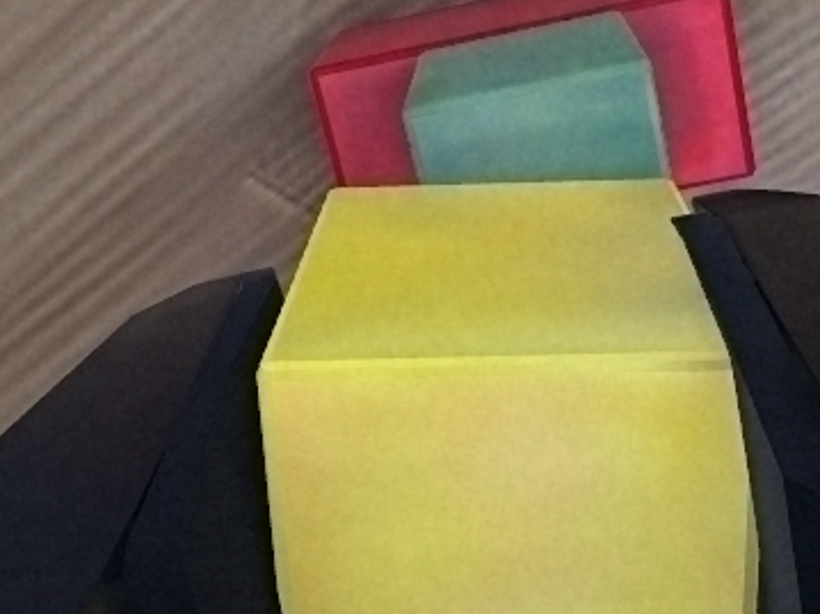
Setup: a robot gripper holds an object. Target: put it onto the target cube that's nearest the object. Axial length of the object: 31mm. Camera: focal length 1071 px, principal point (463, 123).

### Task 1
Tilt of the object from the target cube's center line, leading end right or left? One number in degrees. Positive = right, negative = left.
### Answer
-1
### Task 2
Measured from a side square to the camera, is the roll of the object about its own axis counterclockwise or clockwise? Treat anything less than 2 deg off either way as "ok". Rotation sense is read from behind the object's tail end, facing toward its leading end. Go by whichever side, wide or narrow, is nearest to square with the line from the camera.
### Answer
ok
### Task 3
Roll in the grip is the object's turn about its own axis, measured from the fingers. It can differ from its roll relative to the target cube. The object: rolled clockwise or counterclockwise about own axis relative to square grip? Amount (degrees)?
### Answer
Clockwise, 10 deg
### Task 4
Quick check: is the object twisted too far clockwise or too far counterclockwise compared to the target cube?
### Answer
clockwise
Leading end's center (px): (504, 337)
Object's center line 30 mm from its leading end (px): (516, 573)
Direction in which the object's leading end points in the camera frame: [0.01, -0.28, 0.96]
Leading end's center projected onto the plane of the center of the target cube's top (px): (502, 201)
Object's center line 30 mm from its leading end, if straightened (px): (507, 575)
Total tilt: 1 deg
